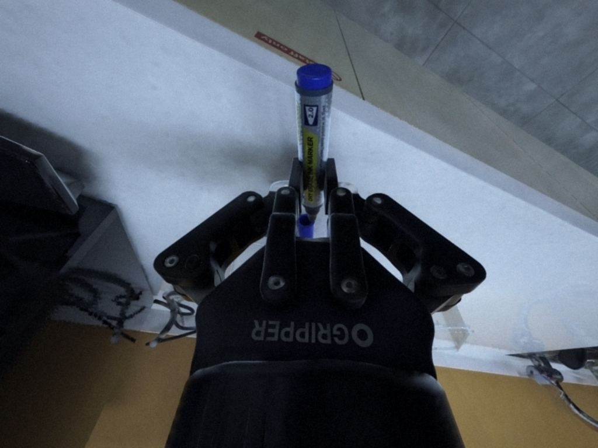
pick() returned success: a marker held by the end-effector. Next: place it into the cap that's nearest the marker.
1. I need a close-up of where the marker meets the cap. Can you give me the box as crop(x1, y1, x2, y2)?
crop(260, 160, 360, 260)
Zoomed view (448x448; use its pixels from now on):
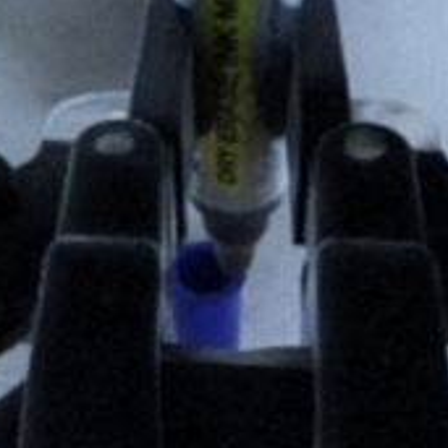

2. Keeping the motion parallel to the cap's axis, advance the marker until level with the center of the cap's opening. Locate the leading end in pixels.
(234, 311)

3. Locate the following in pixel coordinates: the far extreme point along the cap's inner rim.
(205, 248)

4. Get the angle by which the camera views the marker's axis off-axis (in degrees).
34.9°

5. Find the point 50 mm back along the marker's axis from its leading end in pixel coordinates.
(237, 109)

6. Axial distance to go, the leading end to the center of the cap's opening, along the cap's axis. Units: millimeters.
10 mm

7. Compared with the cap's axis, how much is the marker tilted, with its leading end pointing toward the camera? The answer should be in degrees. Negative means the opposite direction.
-3.9

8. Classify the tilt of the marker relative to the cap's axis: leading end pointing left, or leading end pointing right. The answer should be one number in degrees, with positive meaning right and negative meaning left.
0.4

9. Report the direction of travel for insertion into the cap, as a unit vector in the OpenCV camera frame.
[0.04, 0.62, 0.78]

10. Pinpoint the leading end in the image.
(235, 281)

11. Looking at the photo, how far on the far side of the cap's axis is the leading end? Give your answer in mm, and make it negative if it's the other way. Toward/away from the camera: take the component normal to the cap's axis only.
-11

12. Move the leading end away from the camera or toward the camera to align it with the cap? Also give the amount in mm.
away, 11 mm

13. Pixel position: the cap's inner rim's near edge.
(205, 295)

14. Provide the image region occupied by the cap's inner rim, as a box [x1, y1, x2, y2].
[175, 248, 235, 294]

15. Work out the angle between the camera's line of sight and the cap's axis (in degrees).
39.4°

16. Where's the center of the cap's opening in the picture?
(205, 271)

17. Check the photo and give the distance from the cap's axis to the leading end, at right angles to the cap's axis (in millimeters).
13 mm
